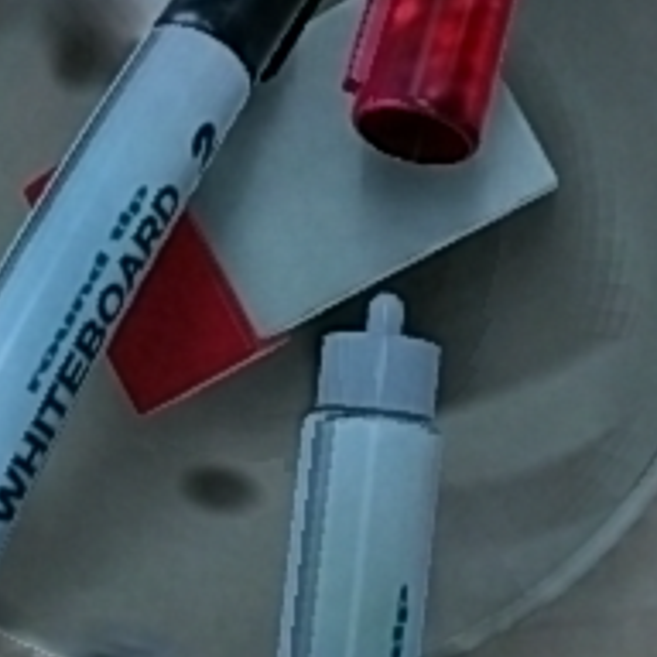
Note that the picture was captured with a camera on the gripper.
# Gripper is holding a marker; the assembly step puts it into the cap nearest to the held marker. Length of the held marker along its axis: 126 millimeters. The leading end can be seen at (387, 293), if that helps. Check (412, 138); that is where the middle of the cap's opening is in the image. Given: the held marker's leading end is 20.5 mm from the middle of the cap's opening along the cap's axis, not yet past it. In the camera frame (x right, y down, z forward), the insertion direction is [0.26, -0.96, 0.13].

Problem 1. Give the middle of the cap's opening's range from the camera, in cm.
11.4 cm
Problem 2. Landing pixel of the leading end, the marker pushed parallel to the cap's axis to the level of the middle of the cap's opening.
(435, 114)
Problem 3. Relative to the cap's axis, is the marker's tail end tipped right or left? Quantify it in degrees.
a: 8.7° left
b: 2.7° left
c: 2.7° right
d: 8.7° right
d
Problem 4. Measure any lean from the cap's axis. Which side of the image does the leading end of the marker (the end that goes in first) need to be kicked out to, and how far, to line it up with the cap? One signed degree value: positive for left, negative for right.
-8.7°
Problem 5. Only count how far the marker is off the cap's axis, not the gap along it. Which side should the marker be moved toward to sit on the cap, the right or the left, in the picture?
left
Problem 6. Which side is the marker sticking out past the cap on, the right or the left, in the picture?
right
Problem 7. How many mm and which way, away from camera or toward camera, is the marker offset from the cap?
7.1 mm toward the camera.
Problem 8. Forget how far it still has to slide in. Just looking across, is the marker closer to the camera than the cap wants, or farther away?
closer
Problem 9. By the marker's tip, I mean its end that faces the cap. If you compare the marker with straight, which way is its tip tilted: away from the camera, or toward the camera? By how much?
Toward the camera, 4.1 degrees
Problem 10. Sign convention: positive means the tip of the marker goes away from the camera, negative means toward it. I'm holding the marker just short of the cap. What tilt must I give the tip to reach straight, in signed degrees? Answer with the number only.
4.1
